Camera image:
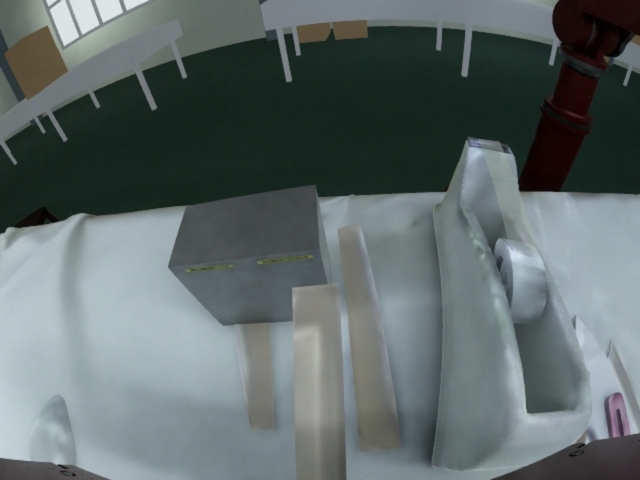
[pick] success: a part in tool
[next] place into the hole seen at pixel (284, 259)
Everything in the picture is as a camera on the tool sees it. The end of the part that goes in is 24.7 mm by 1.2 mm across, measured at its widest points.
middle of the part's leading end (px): (315, 284)
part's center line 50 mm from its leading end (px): (319, 378)
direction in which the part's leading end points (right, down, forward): [-0.05, -0.84, 0.54]
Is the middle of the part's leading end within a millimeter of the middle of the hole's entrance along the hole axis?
no
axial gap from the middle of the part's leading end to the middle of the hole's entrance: 14 mm
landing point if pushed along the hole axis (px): (314, 263)
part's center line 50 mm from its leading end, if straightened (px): (320, 376)
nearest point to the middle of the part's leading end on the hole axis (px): (284, 281)
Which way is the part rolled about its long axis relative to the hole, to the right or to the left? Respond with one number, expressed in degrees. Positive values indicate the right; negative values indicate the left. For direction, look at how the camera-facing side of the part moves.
5
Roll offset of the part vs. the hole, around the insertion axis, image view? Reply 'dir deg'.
cw 5
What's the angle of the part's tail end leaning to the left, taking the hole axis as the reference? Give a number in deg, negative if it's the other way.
0
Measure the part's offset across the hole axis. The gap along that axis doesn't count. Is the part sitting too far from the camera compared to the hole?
Yes
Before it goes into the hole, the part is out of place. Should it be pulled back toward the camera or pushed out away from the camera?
Pulled back
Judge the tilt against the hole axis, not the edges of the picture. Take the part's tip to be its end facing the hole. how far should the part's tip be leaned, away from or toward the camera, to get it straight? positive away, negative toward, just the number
+6°
